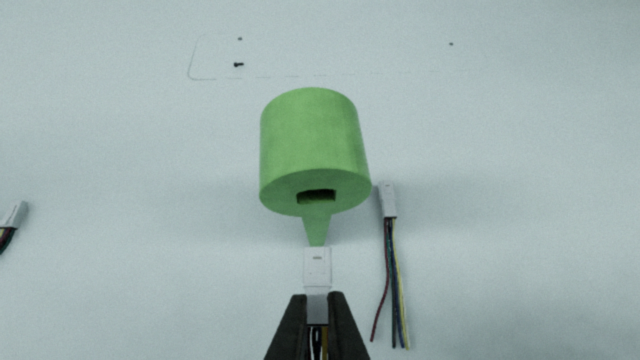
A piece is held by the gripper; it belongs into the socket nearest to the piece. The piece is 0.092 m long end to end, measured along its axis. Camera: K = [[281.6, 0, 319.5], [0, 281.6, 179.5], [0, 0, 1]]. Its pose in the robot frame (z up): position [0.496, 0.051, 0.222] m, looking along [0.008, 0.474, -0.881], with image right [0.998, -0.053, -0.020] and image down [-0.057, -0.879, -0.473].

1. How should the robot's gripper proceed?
Tilt the piece's tail end 7° right, pivoting on its leading end. Move the piece 4.6 mm closer to the camera. Then guide it straight in.
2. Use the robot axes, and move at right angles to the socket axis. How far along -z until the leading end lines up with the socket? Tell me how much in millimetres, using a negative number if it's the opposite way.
-4.6
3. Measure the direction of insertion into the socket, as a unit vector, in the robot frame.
[-0.04, 1.00, 0.00]
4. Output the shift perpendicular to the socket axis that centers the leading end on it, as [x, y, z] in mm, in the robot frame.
[1.3, 0.0, 4.6]
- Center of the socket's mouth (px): [316, 196]
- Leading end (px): [317, 249]
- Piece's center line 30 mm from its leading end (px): [314, 336]
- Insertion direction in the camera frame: [-0.09, -0.88, 0.47]
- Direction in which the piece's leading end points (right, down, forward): [0.04, -0.88, 0.48]
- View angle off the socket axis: 65°
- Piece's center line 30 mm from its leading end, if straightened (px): [325, 336]
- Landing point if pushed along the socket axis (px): [313, 201]
